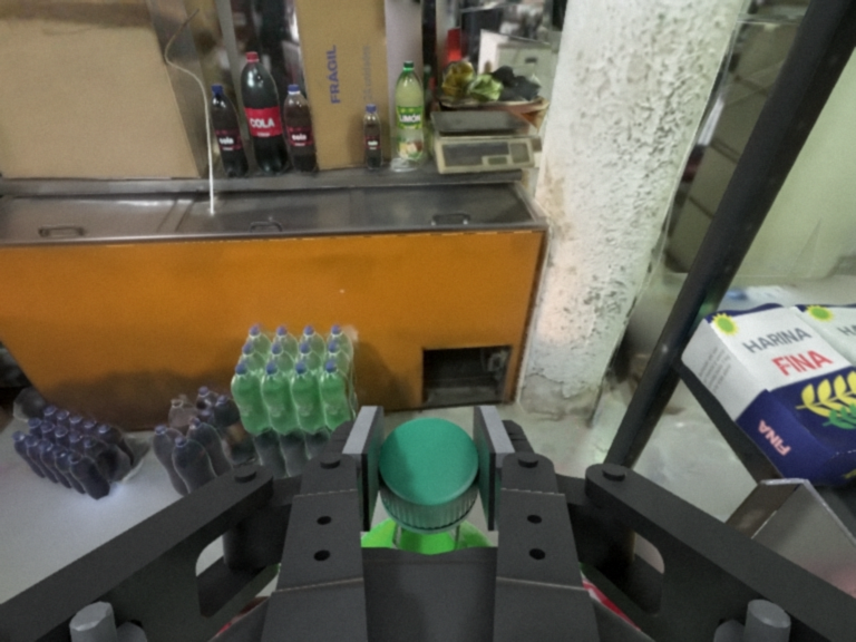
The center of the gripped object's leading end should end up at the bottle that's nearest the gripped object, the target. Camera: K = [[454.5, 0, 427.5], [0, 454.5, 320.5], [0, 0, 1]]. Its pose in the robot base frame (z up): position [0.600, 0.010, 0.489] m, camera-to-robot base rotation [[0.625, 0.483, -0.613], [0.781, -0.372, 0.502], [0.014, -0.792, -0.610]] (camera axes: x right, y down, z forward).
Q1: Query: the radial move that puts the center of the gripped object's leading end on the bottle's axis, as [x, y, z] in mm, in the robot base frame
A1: [-2.5, 1.6, 0.0]
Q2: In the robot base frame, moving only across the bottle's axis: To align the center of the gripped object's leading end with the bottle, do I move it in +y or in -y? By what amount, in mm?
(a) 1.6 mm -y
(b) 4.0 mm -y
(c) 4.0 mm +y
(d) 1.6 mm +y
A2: d
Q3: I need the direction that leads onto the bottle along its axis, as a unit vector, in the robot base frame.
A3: [0.00, 0.00, -1.00]
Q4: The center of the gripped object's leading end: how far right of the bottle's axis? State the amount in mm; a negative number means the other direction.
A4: 0.4
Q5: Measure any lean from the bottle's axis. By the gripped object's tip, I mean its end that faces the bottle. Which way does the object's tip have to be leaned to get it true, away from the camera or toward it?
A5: Toward
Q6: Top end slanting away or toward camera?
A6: toward
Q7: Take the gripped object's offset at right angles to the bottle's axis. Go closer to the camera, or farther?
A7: Farther.
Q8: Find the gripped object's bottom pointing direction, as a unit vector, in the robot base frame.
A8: [-0.02, 0.04, -1.00]
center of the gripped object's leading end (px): (428, 485)
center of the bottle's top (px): (426, 532)
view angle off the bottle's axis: 27 deg
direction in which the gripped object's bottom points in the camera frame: [0.00, 0.77, 0.64]
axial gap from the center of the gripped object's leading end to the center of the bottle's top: 35.3 mm
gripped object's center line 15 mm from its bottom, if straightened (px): (429, 456)
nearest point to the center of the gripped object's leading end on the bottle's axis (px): (427, 477)
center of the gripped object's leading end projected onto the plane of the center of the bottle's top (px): (427, 540)
